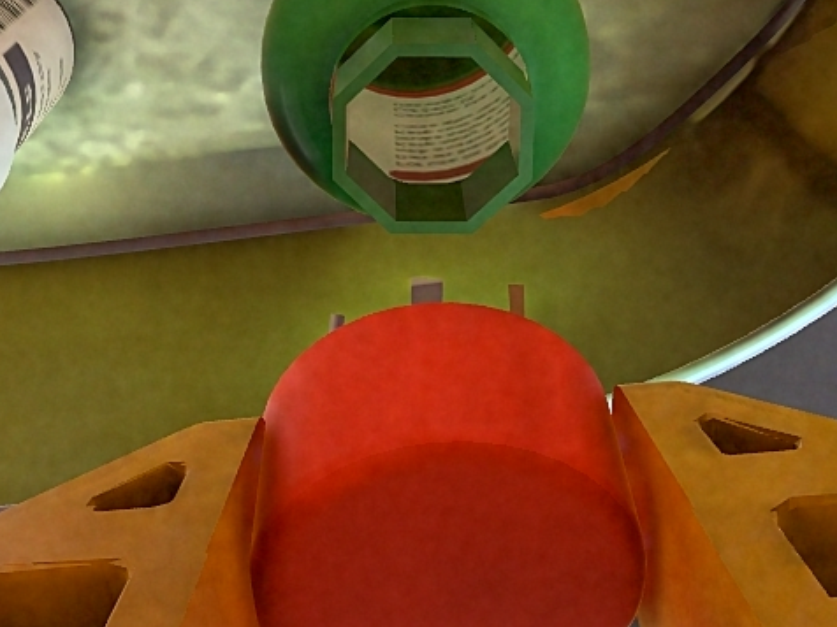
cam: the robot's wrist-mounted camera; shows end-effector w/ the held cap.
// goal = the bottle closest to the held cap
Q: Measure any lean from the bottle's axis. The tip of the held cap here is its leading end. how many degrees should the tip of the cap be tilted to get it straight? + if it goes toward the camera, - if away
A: -12°
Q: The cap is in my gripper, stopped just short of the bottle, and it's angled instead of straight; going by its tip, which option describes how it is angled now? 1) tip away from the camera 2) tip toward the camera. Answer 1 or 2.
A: 2
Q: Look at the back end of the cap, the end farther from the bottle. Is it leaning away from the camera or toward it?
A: Away
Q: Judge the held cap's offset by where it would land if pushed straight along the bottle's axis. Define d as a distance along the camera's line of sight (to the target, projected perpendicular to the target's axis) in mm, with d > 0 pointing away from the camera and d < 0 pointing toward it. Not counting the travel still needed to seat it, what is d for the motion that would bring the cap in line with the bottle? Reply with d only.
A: -12.3
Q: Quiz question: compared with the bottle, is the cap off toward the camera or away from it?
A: Away from it
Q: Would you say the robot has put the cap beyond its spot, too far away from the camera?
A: Yes
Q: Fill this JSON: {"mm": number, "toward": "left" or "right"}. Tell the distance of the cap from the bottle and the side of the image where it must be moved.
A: {"mm": 2.2, "toward": "right"}
